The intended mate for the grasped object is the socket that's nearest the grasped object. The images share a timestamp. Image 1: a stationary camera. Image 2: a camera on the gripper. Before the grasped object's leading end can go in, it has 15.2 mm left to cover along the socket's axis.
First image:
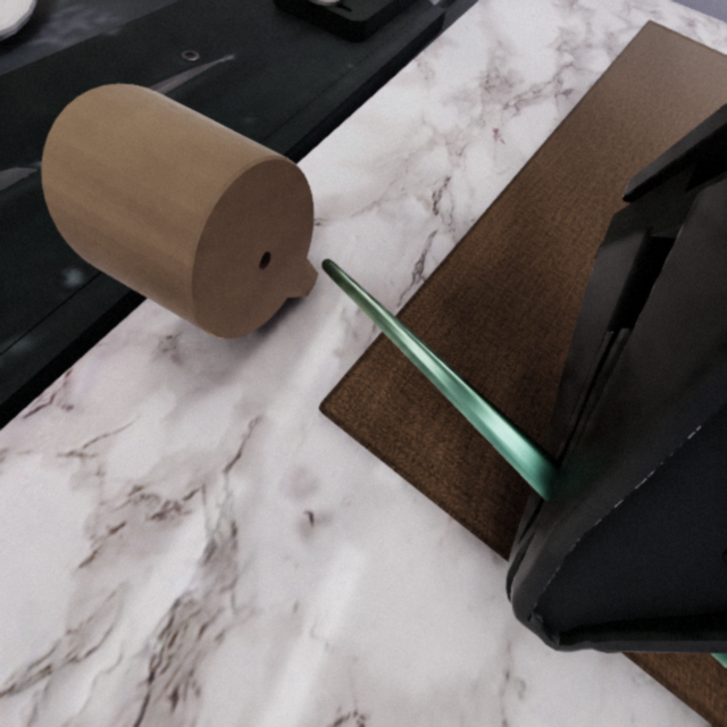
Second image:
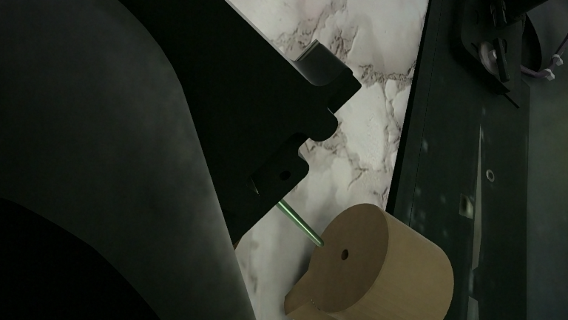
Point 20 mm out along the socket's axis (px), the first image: [332, 297]
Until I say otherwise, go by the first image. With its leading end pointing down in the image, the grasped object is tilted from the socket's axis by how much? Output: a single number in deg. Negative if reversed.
-14
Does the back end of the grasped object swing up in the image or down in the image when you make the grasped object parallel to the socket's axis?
Up
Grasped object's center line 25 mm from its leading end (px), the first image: [399, 333]
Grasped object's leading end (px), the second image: [323, 245]
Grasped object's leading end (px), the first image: [323, 261]
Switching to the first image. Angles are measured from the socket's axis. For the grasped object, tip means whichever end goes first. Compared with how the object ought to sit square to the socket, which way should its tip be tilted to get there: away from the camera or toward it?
Toward it
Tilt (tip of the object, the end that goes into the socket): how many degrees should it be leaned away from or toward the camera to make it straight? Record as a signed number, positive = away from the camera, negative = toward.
-6°
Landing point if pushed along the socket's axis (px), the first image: [269, 232]
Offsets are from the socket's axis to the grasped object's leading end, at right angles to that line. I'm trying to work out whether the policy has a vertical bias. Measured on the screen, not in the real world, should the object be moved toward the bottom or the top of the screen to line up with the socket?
Bottom
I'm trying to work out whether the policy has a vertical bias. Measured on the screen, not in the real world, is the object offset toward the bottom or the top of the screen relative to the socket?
Top
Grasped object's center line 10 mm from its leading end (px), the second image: [304, 227]
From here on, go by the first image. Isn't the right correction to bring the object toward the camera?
No
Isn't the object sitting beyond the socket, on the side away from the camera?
No
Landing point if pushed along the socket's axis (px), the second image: [353, 262]
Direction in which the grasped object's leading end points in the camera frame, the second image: [0.71, 0.68, 0.18]
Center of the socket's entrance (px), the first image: [265, 260]
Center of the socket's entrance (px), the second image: [344, 254]
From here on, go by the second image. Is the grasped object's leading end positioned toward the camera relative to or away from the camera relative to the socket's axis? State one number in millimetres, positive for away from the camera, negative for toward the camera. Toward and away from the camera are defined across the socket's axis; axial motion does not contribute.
-7
